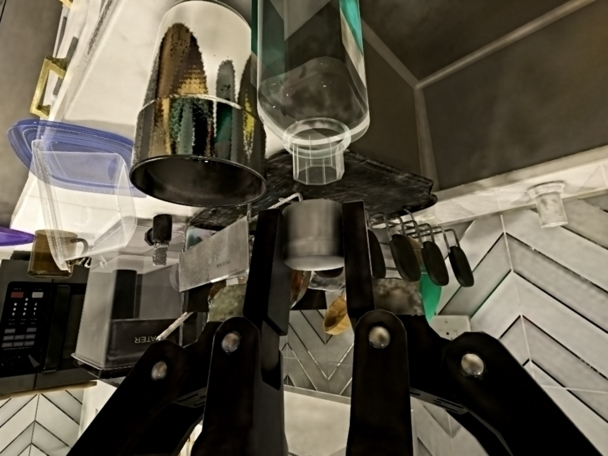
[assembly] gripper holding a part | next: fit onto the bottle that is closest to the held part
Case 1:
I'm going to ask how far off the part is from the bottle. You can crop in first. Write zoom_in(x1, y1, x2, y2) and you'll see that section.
zoom_in(230, 140, 380, 290)
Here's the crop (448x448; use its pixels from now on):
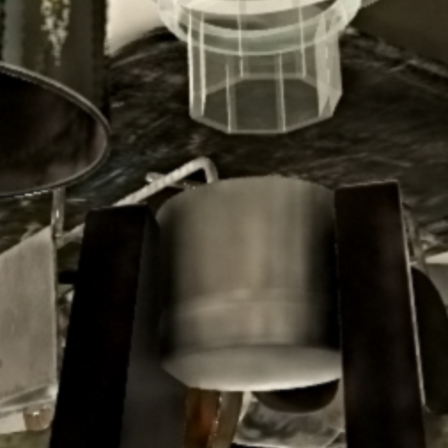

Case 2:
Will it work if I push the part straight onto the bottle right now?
Not yet. Tilt the part's rear end 5° away from the camera, pivoting on its leading end. Shift the part 2 mm right and 6 mm toward the camera. Then push it straight on.

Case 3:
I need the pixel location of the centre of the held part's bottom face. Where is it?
(252, 216)

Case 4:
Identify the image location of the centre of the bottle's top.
(264, 106)

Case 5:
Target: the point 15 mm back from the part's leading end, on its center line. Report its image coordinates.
(257, 337)

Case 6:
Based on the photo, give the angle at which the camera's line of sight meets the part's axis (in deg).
68°

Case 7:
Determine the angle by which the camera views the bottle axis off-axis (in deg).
66°

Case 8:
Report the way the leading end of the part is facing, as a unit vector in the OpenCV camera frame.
[-0.03, -0.94, 0.34]

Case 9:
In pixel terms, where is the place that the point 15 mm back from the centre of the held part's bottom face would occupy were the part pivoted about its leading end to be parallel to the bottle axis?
(257, 340)

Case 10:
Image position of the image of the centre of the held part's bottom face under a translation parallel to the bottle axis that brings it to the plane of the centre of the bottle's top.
(248, 128)
